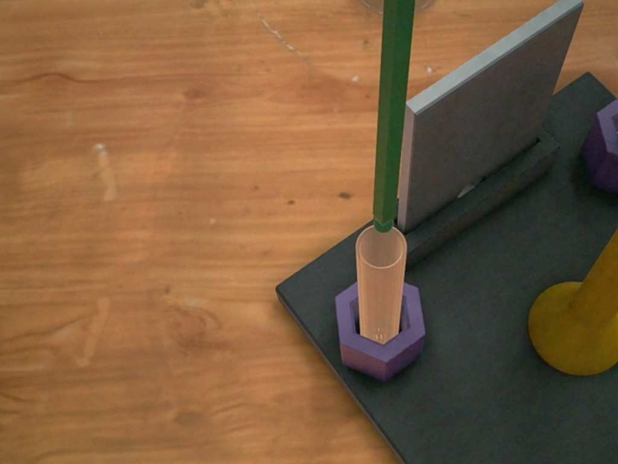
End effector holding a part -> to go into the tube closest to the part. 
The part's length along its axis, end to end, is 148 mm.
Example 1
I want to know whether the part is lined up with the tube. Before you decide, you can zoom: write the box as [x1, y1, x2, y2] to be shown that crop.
[310, 140, 470, 300]
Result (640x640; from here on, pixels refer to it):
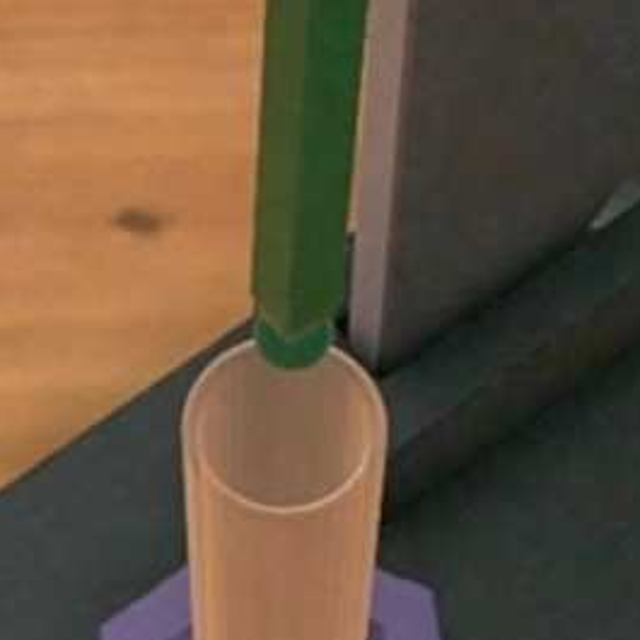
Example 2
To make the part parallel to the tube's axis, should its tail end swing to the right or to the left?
Left
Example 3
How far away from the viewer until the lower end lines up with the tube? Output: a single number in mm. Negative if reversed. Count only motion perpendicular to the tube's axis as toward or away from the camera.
+0.4
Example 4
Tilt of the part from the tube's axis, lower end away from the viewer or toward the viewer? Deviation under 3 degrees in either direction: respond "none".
Toward
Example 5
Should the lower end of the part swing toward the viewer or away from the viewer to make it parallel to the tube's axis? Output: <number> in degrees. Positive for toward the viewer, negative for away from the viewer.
-10
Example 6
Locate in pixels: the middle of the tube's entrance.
[284, 426]
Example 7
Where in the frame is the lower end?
[291, 354]
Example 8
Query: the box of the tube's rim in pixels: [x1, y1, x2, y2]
[198, 349, 369, 505]
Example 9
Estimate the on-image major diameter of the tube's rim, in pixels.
172
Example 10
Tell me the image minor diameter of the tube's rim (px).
156
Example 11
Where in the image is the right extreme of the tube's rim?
[370, 428]
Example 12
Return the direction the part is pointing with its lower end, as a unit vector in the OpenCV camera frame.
[0.03, 0.56, 0.83]
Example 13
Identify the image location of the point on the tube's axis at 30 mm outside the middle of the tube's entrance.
[288, 210]
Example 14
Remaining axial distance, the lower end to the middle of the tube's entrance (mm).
11.9 mm
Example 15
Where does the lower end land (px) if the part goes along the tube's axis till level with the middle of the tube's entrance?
[289, 432]
